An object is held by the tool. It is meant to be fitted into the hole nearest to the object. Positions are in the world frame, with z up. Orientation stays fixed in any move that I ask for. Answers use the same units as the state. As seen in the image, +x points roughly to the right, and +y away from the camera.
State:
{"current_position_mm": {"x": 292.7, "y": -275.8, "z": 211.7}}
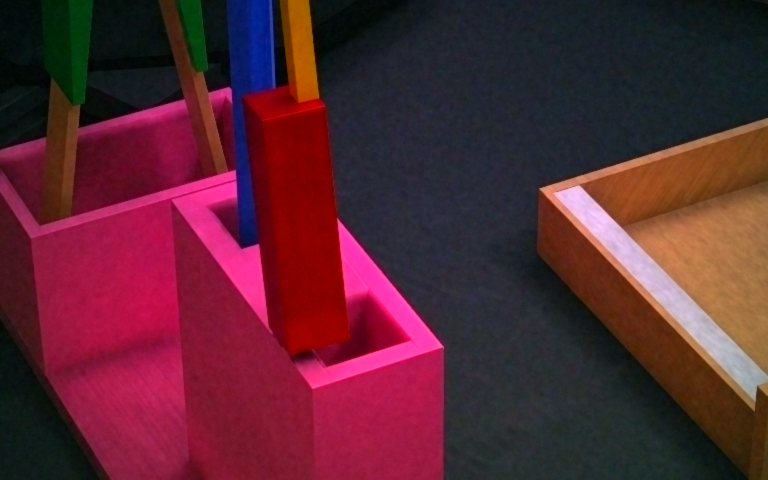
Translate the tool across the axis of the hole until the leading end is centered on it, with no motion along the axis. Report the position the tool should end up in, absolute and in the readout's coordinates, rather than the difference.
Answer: {"x": 301.8, "y": -270.1, "z": 211.7}
